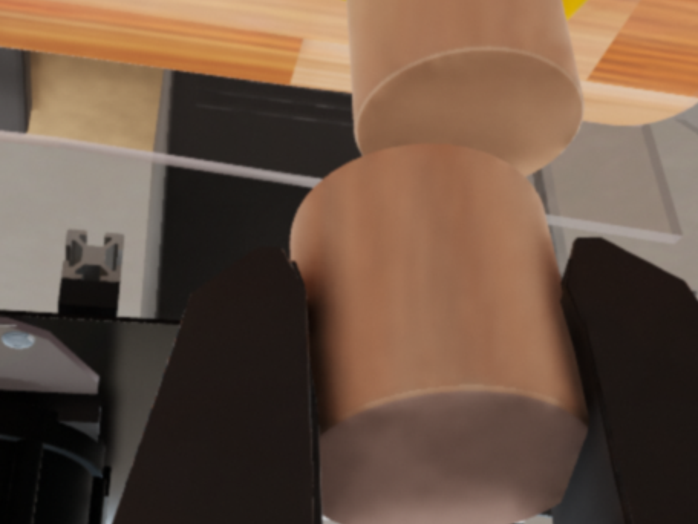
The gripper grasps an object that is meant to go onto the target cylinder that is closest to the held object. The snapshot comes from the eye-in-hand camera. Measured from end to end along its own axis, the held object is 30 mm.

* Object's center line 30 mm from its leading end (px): x=446, y=469
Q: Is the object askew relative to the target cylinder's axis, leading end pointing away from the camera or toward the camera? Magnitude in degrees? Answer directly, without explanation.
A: Away, 10°
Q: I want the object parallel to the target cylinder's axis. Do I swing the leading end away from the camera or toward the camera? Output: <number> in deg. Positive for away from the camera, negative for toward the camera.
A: -10
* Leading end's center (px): x=417, y=234
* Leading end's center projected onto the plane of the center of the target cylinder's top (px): x=407, y=125
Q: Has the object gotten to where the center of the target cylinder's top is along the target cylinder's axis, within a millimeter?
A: No
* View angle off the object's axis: 48°
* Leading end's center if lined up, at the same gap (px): x=483, y=236
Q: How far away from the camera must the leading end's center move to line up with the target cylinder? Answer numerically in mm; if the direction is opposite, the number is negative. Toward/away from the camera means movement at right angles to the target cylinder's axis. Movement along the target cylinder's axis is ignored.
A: 2.2
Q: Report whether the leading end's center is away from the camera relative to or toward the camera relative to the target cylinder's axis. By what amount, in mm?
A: Toward, 2.2 mm
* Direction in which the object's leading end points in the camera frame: [-0.06, -0.75, 0.66]
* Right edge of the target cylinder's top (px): x=586, y=114
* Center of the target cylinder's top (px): x=469, y=129
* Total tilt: 10°
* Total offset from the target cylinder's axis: 7.9 mm
